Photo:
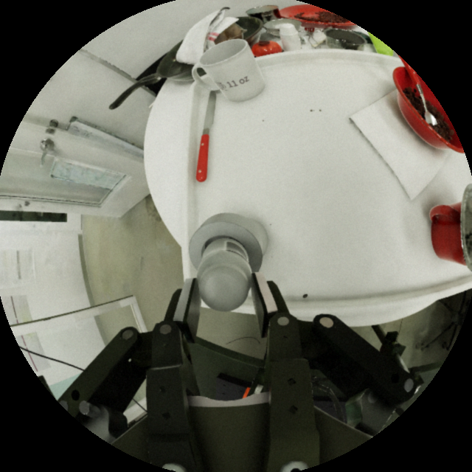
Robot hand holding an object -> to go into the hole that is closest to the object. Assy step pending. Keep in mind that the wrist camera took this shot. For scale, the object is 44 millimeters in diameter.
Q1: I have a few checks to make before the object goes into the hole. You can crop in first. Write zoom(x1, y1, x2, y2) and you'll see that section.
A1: zoom(160, 200, 330, 370)
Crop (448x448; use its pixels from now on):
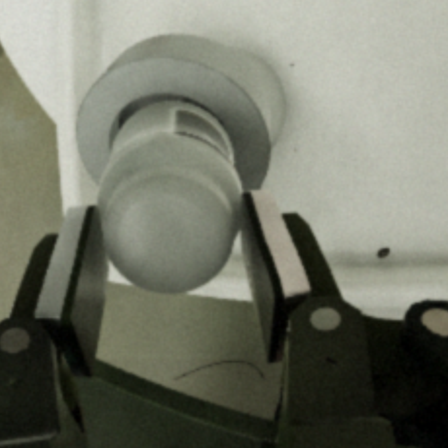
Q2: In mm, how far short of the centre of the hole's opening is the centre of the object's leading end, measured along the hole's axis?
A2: 9.2 mm
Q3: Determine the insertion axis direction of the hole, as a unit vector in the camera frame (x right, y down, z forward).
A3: [0.14, -0.42, 0.90]
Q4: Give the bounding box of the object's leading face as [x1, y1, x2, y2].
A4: [112, 101, 233, 217]
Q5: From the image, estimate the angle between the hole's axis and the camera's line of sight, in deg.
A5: 34
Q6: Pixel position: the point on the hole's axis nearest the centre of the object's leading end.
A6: (164, 164)
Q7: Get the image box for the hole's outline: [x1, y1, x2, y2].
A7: [109, 93, 232, 200]
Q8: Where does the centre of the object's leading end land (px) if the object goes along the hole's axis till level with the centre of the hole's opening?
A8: (177, 148)
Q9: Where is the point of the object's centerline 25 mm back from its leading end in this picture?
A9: (171, 181)
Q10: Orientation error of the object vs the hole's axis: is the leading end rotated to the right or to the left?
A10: left
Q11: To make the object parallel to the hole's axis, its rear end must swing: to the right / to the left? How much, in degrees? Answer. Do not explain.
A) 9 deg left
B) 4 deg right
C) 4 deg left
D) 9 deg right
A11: C
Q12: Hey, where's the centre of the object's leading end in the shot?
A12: (172, 161)
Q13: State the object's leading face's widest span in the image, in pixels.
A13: 121
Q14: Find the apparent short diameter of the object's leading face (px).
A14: 116
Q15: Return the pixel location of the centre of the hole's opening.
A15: (169, 151)
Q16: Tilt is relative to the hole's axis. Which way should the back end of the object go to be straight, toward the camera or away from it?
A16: Away from the camera, by 21°.
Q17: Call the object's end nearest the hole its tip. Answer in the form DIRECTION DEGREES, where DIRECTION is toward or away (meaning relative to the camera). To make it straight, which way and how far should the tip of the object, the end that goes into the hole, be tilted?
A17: toward 21
